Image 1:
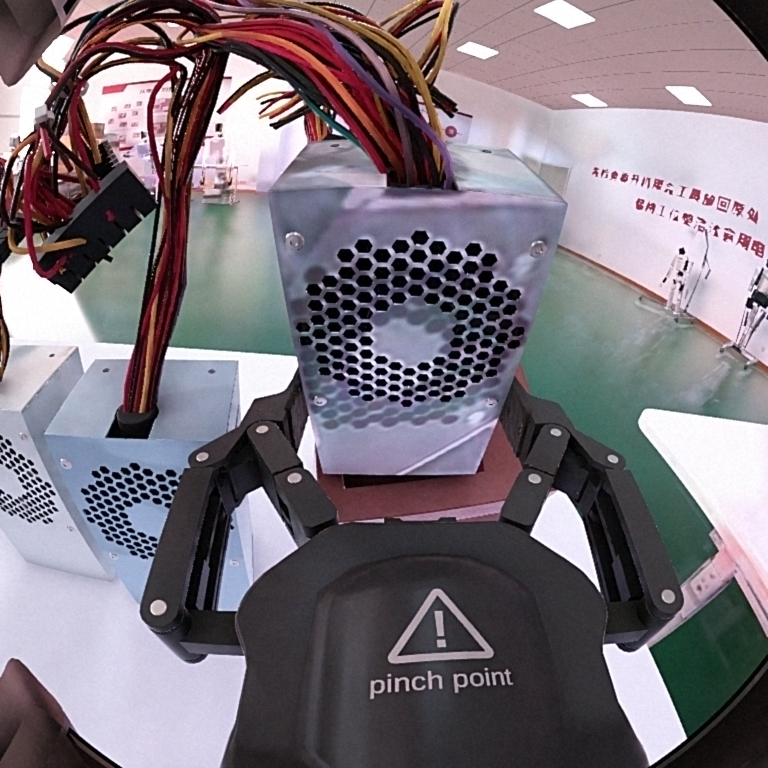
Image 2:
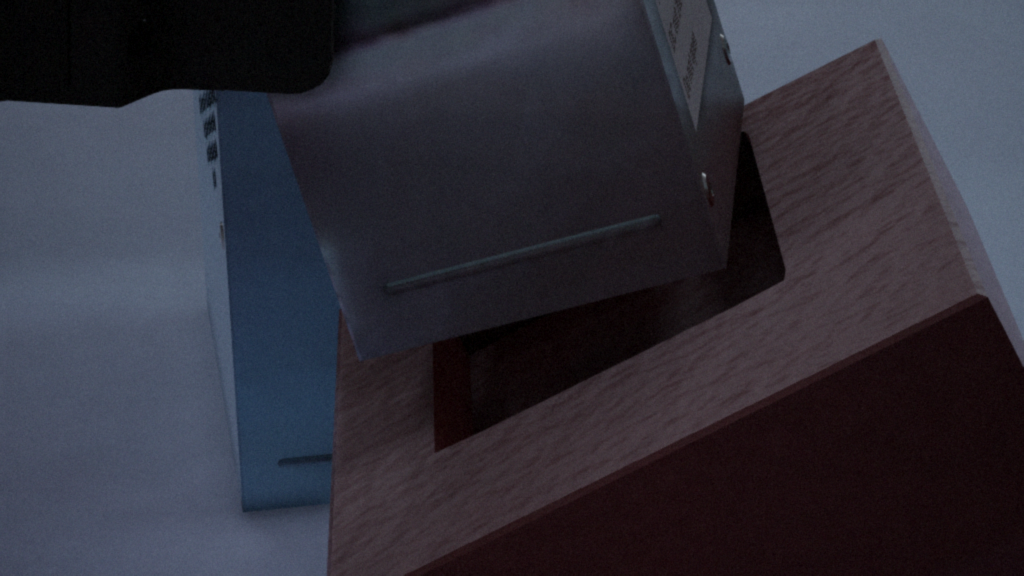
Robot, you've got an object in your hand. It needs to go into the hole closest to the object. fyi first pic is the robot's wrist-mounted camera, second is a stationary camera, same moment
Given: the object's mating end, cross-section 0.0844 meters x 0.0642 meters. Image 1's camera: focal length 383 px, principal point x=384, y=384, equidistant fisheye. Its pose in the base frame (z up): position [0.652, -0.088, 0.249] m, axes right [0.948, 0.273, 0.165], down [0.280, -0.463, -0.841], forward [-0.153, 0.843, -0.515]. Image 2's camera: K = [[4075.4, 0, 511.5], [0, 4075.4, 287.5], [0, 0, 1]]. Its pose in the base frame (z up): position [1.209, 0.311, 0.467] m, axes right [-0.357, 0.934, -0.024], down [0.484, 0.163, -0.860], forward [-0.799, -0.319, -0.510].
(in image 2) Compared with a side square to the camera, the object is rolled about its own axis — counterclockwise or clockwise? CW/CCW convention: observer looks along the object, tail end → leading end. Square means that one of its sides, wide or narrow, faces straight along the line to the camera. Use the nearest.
clockwise
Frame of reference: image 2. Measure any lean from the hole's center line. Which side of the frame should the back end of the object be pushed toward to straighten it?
Left
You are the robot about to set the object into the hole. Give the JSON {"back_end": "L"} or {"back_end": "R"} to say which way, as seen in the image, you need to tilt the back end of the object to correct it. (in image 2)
{"back_end": "L"}
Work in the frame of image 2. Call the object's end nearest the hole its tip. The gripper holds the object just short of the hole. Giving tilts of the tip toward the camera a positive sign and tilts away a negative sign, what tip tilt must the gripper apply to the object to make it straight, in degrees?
+2°
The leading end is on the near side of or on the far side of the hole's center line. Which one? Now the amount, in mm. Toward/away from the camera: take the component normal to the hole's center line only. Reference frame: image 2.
far side, 6.7 mm
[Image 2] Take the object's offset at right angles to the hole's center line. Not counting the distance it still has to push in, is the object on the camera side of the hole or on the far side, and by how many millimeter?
On the far side, 6.7 mm.
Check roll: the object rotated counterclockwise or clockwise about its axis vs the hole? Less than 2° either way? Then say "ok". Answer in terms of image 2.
clockwise
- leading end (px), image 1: x=398, y=427
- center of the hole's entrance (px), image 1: x=408, y=430
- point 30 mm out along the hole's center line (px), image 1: x=412, y=407
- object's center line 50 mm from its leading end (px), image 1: x=402, y=367
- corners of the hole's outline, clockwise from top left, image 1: x=335, y=391, x=463, y=379, x=485, y=471, x=342, y=488
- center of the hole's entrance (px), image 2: x=598, y=283
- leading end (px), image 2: x=560, y=225
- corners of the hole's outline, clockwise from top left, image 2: x=431, y=286, x=746, y=128, x=788, y=279, x=434, y=454
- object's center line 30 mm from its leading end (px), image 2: x=509, y=68
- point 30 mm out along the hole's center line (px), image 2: x=519, y=136
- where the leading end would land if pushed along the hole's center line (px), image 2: x=588, y=275
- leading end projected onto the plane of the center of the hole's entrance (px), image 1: x=397, y=434
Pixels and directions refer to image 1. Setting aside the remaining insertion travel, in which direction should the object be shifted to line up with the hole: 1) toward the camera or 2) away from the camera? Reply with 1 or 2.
2
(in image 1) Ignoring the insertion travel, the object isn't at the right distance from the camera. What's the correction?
Move it farther from the camera.
